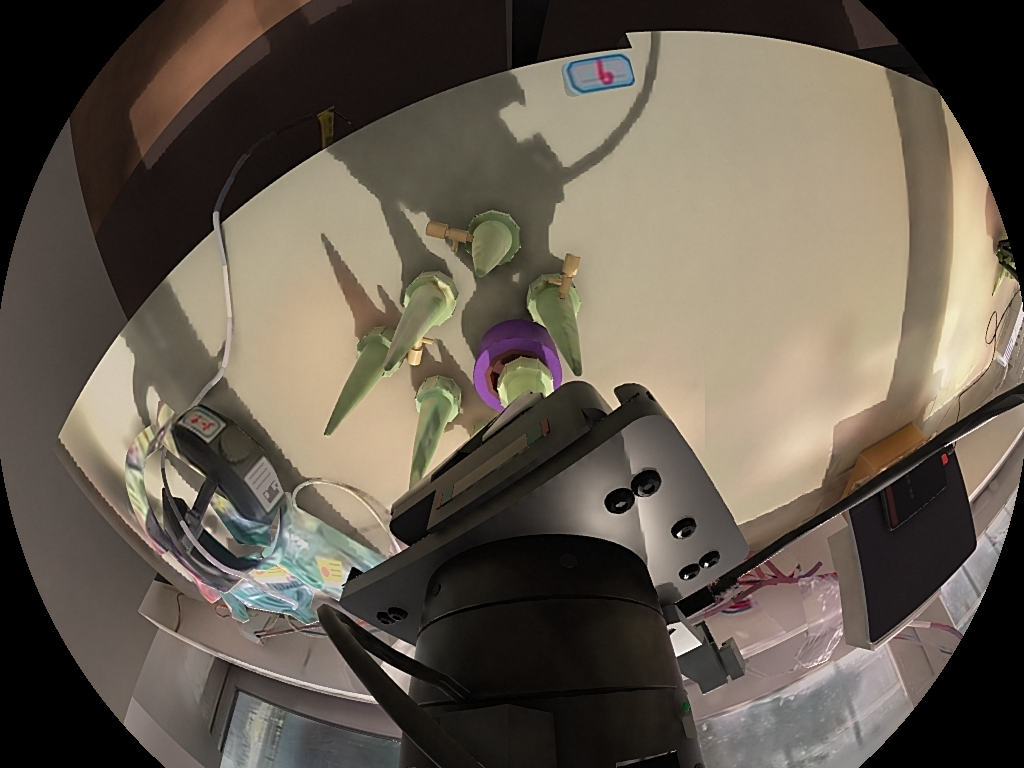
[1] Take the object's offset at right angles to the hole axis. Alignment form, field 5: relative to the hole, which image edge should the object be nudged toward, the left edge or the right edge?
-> Left edge
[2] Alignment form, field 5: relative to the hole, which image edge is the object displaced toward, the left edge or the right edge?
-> Right edge
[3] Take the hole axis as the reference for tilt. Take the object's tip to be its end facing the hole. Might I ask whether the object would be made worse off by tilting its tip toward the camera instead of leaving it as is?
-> No
